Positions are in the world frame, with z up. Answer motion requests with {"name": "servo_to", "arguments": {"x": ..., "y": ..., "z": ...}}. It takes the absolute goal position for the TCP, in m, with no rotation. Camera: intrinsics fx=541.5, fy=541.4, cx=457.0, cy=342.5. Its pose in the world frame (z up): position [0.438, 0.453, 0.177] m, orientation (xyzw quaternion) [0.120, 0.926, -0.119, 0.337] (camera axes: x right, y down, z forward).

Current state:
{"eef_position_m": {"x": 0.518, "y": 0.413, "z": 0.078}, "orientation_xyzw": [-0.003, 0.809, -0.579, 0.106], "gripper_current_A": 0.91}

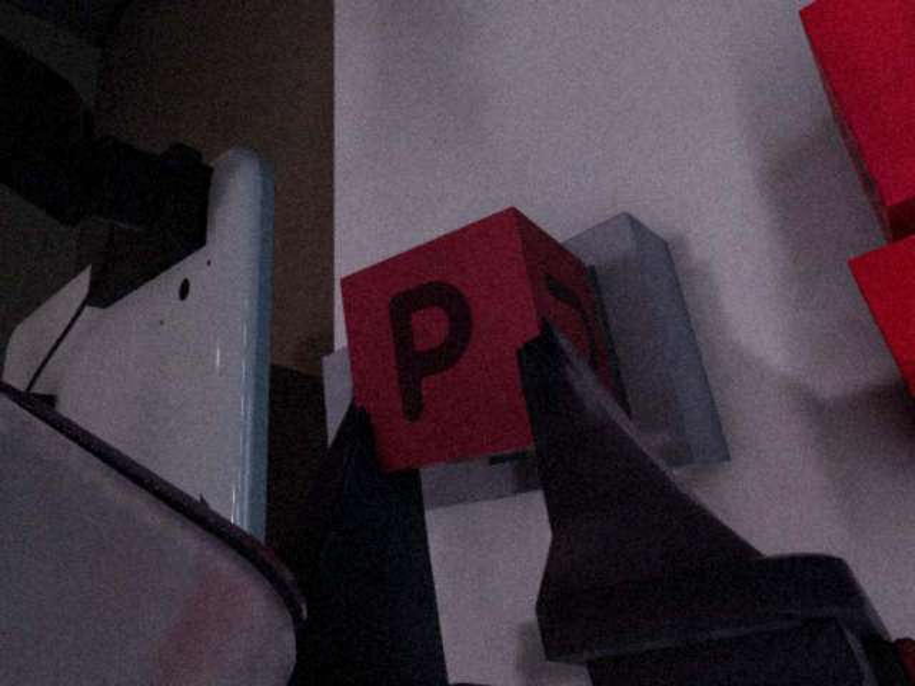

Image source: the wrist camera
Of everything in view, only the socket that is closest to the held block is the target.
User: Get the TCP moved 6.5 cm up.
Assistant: {"name": "servo_to", "arguments": {"x": 0.518, "y": 0.413, "z": 0.143}}

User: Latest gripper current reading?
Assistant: 0.91 A
